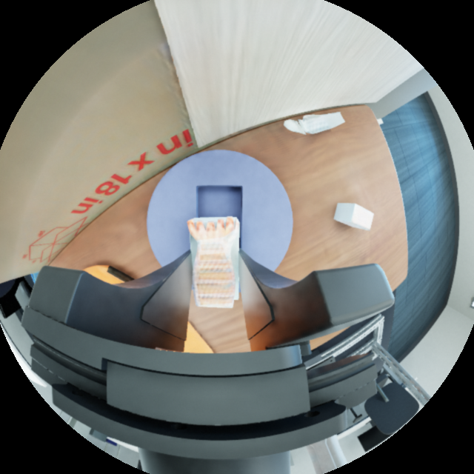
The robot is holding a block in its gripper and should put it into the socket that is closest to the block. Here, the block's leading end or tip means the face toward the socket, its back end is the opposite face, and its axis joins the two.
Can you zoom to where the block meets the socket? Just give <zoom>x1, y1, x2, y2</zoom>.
<zoom>100, 120, 330, 350</zoom>
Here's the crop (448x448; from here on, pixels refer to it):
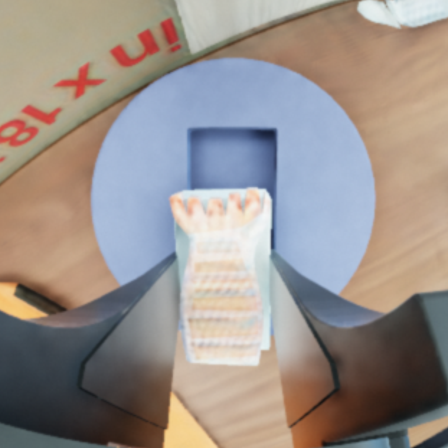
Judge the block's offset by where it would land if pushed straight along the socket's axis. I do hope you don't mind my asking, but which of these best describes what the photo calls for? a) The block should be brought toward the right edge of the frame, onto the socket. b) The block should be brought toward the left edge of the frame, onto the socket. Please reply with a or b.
a
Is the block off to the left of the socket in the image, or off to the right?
It's off to the left.
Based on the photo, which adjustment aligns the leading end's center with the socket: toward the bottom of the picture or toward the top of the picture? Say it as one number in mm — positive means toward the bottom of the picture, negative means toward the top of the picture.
-25
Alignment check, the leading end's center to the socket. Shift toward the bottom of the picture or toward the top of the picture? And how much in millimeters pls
Up, 25 mm
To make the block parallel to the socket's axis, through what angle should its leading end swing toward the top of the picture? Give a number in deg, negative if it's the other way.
-4
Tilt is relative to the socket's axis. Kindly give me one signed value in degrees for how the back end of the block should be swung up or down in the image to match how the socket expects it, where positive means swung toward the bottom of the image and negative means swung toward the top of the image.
-4°
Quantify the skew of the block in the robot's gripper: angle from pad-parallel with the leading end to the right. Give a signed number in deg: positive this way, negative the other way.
0
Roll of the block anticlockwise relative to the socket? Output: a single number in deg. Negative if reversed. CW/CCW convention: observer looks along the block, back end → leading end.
+1
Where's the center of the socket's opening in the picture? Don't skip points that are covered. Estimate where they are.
[231, 206]
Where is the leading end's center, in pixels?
[225, 262]
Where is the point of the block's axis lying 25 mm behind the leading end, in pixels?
[224, 285]
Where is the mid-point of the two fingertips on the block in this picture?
[222, 257]
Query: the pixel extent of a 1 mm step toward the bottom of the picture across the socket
2.2
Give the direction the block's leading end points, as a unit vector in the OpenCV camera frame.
[-0.08, -0.25, 0.96]
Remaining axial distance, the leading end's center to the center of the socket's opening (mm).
Can't tell exactly when looking along the axis: about 0 to 12 mm. A look from the side would help.
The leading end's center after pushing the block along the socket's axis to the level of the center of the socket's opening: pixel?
[226, 261]
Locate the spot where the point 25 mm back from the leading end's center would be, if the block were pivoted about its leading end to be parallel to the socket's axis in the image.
[223, 281]
